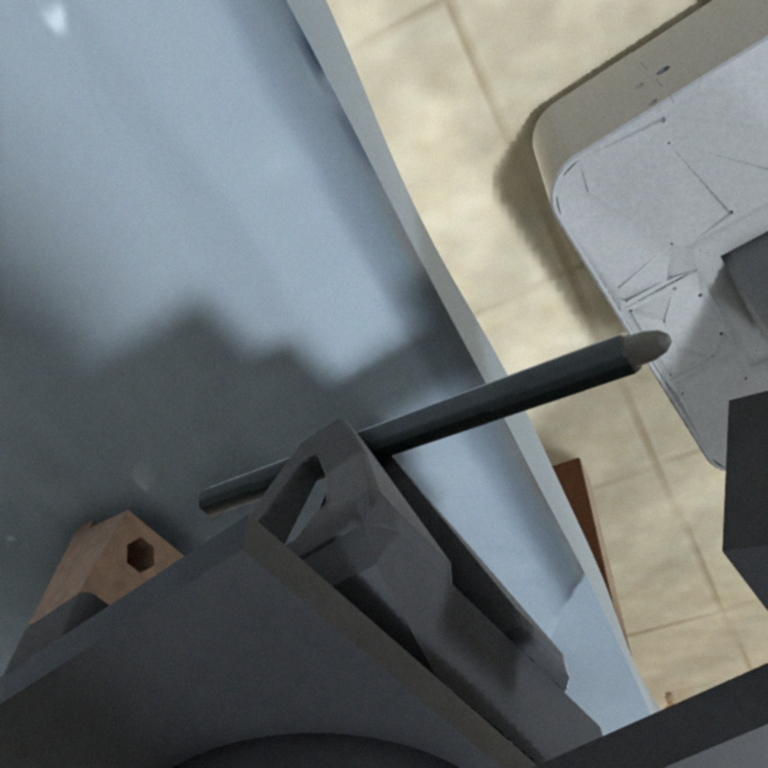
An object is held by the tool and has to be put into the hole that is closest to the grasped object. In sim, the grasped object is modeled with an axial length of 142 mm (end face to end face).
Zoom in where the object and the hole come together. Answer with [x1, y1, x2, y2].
[80, 410, 310, 640]
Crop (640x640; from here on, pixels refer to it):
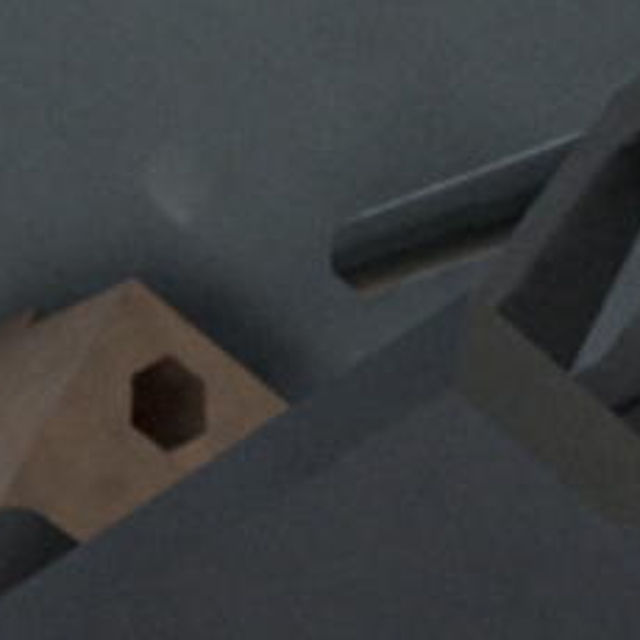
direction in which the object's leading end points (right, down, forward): [-0.74, 0.30, 0.61]
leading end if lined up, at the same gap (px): [361, 324]
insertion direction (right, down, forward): [-0.76, 0.36, 0.54]

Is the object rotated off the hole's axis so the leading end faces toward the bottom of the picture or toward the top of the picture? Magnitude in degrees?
3 degrees up

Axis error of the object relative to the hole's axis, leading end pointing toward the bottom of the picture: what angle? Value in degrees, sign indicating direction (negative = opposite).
-3

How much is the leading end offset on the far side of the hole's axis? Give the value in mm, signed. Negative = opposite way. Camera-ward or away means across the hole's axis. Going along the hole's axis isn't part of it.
+3.2

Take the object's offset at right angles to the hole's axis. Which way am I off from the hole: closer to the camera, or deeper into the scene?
Deeper into the scene.
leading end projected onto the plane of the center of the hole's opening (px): [169, 339]

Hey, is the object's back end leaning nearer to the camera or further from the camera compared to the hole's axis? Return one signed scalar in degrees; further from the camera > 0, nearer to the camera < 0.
-4

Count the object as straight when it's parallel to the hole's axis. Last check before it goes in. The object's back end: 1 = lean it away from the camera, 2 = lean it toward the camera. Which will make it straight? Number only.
1
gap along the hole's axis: 33.7 mm
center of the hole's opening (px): [169, 403]
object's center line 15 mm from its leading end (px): [448, 224]
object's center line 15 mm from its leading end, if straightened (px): [453, 215]
